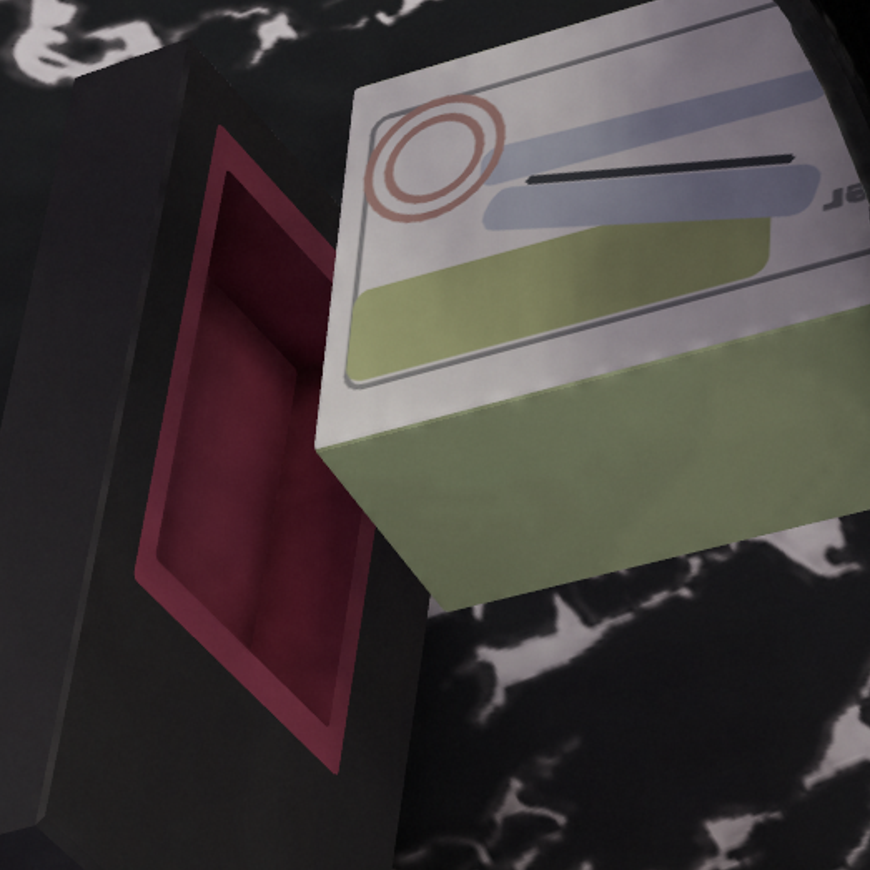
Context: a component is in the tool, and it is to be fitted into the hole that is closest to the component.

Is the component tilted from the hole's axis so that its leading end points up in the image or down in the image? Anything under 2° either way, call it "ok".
ok

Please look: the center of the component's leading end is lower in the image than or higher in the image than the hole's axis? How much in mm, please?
6.7 mm higher

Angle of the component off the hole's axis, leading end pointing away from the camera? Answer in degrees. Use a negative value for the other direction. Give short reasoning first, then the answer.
If it were straight, the component would be seen about 61° from end-on
It's seen about 67° from end-on
Its back end leans 67 - 61 = 6° away from the camera, so its leading end points toward the camera
Answer: -6

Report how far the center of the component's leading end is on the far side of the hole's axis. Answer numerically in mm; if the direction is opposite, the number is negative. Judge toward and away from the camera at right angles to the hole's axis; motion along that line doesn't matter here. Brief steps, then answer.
Leading end at (398,348), hole at (277,445)
Gap along the axis ≈ 23.3 mm
Pushed straight in, it lands at (228,399)
Its miss has a component of 33.7 px toward the camera
Scale that way ≈ 4.36 px/mm
Offset = 33.7 / 4.36 = 7.7 mm
Answer: -7.7

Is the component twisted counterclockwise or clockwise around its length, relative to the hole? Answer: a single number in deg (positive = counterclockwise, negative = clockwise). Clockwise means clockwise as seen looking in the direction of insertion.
0
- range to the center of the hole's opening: 57.4 cm
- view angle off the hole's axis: 60°
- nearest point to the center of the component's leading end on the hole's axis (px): (445,395)
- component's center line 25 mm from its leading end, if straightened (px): (588,291)
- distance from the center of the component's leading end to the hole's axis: 10.2 mm
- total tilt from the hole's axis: 5°
